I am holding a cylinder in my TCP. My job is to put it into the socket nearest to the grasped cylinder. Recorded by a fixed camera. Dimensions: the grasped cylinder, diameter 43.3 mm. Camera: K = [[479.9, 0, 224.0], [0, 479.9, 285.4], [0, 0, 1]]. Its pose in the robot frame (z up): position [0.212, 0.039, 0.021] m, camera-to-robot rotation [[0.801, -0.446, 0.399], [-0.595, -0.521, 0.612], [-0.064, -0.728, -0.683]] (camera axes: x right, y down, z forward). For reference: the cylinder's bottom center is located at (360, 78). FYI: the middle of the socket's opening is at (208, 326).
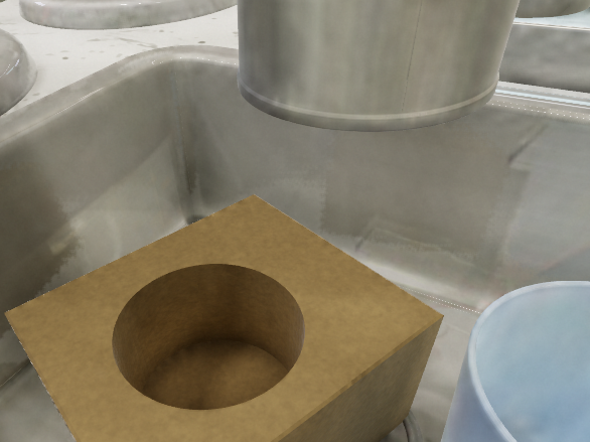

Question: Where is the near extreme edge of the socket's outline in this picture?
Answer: (196, 409)
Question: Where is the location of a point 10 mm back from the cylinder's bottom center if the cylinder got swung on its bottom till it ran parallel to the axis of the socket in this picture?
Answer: (367, 15)
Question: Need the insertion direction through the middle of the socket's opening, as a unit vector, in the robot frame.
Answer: [0.00, 0.00, -1.00]
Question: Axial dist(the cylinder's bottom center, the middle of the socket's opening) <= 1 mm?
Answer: no
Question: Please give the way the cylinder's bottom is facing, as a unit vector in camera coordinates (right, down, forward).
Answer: [0.06, 0.73, 0.68]
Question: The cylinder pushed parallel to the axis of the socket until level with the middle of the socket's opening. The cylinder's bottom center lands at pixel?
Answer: (333, 291)
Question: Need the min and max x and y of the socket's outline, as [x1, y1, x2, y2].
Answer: [112, 263, 305, 409]
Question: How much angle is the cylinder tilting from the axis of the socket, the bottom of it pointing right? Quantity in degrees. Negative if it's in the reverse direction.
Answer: 0
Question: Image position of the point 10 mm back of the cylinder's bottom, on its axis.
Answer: (367, 14)
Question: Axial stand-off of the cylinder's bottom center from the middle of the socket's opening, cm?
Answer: 5.3 cm
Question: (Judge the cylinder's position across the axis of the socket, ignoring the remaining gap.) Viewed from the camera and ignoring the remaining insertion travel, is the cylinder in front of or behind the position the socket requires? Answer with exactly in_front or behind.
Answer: behind
